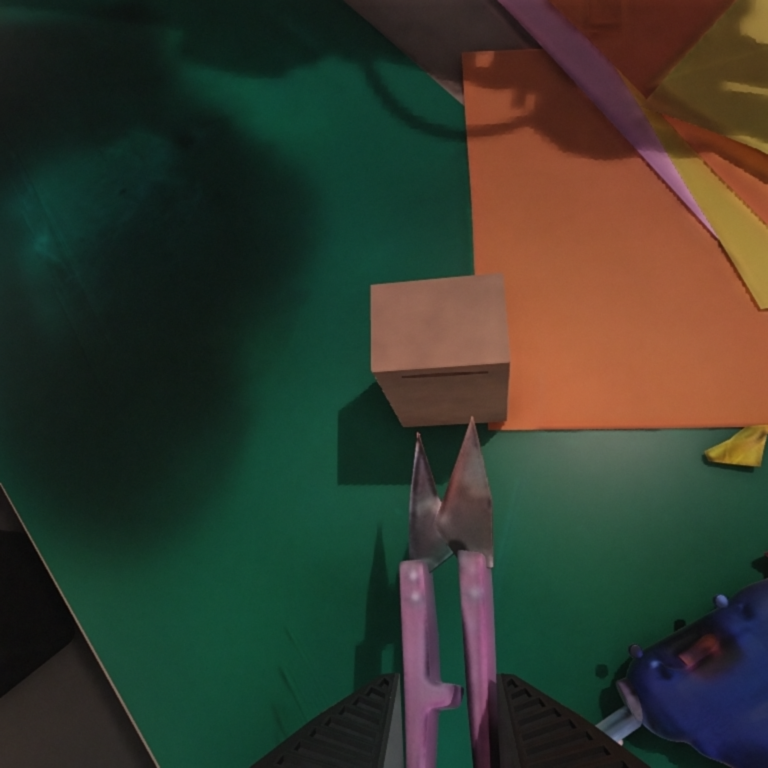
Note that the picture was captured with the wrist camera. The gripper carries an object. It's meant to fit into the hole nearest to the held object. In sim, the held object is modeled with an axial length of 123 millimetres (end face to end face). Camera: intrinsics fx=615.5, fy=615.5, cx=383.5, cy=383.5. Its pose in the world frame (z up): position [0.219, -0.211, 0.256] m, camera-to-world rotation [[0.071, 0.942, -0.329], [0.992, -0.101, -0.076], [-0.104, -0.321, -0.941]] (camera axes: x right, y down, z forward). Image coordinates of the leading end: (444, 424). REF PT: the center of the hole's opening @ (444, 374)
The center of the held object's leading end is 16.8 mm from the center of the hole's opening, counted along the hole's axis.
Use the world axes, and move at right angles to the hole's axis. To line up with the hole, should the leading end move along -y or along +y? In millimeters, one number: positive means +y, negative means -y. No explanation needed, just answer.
1
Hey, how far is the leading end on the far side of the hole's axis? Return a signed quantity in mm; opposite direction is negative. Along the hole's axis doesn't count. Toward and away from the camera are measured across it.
0
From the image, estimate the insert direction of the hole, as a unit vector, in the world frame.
[-1.00, 0.06, 0.00]
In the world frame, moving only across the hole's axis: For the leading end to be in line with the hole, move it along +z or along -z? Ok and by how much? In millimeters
0 mm
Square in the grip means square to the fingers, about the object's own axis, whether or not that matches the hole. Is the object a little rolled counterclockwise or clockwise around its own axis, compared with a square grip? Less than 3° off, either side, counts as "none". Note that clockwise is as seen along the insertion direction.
counterclockwise
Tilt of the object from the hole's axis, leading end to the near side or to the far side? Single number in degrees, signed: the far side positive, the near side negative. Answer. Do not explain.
13
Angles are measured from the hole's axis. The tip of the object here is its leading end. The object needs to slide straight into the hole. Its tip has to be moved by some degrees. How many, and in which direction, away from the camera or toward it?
13 degrees, toward the camera.
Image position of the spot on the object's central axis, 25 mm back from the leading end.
(448, 499)
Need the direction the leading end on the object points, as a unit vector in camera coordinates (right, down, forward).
[0.01, -0.85, 0.53]
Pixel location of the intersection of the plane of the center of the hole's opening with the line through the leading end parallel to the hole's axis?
(442, 374)
